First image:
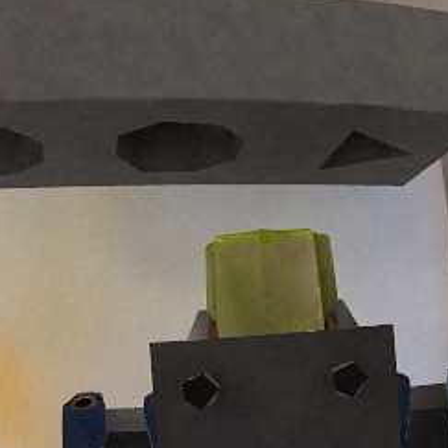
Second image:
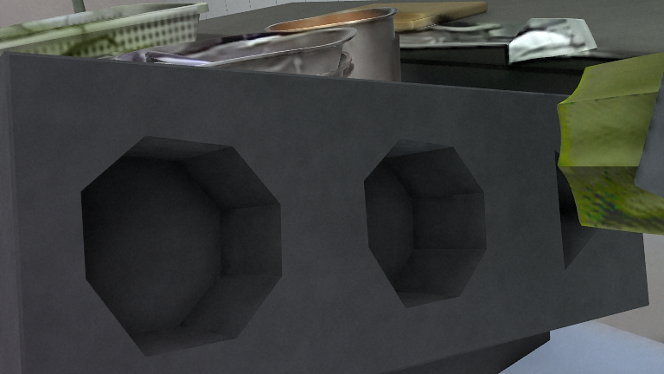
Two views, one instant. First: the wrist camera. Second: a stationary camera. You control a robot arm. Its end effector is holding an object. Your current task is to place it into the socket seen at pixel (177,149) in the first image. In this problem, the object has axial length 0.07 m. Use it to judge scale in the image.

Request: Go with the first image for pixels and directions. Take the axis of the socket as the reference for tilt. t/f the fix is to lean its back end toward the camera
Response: true

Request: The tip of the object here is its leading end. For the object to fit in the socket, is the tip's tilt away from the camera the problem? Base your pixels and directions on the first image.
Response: No

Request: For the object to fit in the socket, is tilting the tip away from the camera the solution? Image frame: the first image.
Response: Yes

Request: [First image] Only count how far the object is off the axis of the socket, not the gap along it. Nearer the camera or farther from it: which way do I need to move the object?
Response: Farther from it.

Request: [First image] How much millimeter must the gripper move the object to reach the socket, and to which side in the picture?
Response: 25.5 mm to the left
